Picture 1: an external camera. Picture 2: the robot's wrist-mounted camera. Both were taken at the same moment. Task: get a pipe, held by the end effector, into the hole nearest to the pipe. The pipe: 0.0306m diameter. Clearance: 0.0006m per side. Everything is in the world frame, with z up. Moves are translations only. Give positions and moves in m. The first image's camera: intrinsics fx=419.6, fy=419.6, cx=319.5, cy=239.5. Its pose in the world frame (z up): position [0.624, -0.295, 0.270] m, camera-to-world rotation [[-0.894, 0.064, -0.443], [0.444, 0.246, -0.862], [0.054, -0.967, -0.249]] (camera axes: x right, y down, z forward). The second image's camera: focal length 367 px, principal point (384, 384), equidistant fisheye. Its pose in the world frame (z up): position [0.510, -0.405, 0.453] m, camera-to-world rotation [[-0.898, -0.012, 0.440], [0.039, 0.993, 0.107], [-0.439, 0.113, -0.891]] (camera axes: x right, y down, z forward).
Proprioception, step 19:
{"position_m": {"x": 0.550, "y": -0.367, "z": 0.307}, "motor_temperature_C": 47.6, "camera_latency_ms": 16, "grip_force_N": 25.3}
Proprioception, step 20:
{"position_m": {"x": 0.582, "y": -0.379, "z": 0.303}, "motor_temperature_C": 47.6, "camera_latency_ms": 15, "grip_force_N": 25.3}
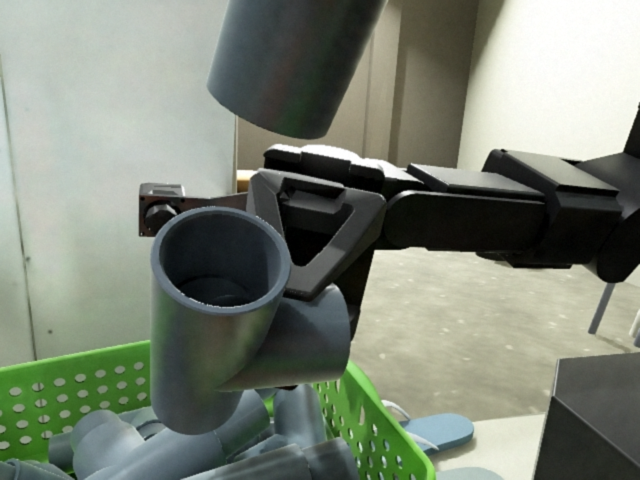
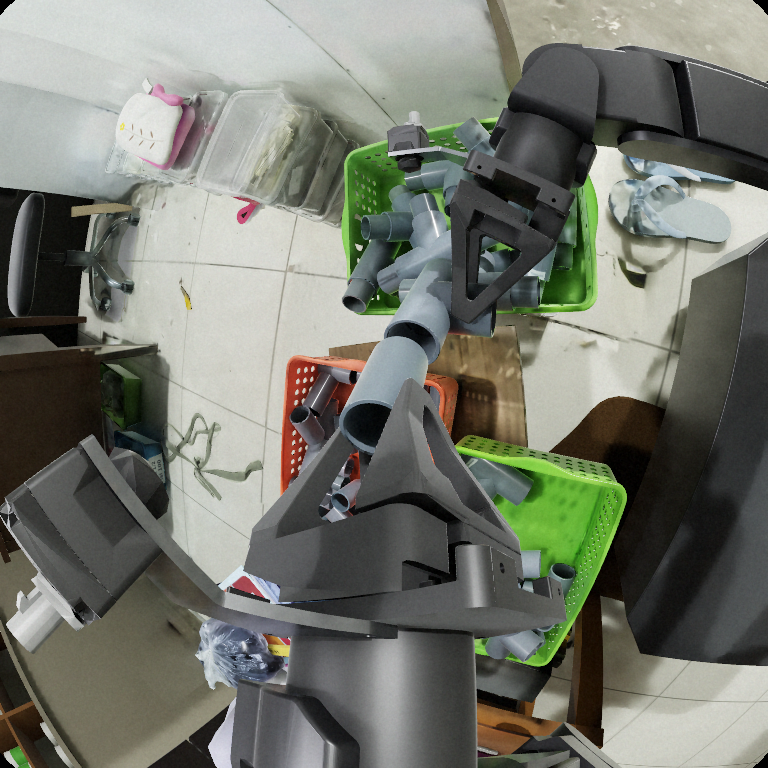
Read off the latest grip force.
25.3 N
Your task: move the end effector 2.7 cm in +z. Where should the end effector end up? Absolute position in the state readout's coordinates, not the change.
{"x": 0.582, "y": -0.379, "z": 0.330}
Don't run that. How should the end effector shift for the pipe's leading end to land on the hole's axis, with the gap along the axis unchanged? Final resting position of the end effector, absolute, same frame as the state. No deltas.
{"x": 0.591, "y": -0.367, "z": 0.294}
